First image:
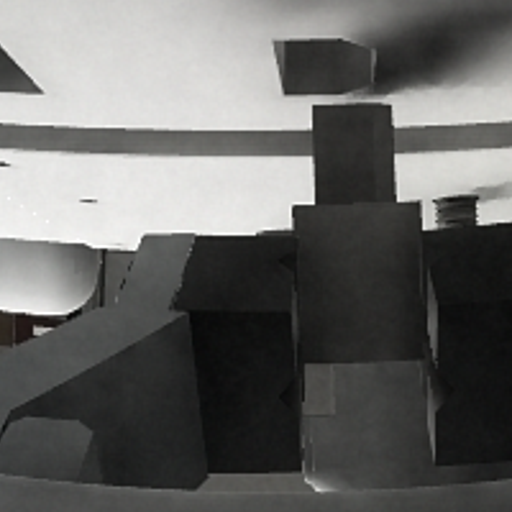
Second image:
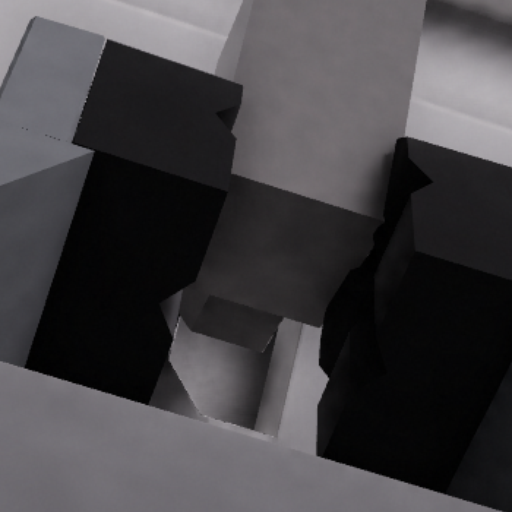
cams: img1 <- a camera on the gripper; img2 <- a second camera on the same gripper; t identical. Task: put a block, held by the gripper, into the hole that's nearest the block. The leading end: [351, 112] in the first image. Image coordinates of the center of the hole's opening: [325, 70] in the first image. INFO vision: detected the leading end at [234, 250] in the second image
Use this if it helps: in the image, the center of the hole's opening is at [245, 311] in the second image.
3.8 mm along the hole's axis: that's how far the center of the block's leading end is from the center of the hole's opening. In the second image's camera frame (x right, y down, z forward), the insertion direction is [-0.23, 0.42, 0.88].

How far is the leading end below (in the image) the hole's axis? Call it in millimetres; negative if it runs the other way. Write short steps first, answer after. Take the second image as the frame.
Leading end at [234, 250], hole at [245, 311]
Gap along the axis ≈ 3.8 mm
Pushed straight in, it lands at [224, 265]
Its miss has a component of 44.6 px up in the image
Scale that way ≈ 11.42 px/mm
Offset = 44.6 / 11.42 = 3.9 mm
Answer: -3.9
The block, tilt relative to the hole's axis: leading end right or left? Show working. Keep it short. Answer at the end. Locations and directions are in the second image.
Leading end at [234, 250]
20 mm back along its center line: [303, 117]
If it were straight, that would be at [296, 157]
The difference has a component of 8.1 px right
At about 13.57 px/mm, that's 8.1 / 13.57 = 0.6 mm
Its back end leans asin(0.6 / 20) = 2° that way, so its leading end points left
Answer: Left
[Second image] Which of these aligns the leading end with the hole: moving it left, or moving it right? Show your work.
Leading end at [234, 250], hole at [245, 311]
Gap along the axis ≈ 3.8 mm
Pushed straight in, it lands at [224, 265]
Its miss has a component of 21.5 px left
Scale that way ≈ 11.68 px/mm
Offset = 21.5 / 11.68 = 1.8 mm
Answer: Right
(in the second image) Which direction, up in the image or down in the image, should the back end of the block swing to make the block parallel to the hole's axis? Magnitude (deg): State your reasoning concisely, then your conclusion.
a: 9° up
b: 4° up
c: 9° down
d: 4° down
Leading end at [234, 250]
20 mm back along its center line: [303, 117]
If it were straight, that would be at [296, 157]
The difference has a component of 41.6 px up in the image
At about 12.79 px/mm, that's 41.6 / 12.79 = 3.3 mm
Its back end leans asin(3.3 / 20) = 9° that way, so its leading end points down in the image
Answer: c
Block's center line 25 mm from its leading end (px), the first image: [360, 340]
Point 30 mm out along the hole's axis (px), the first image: [331, 354]
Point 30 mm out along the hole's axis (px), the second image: [347, 178]
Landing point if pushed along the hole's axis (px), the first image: [350, 80]
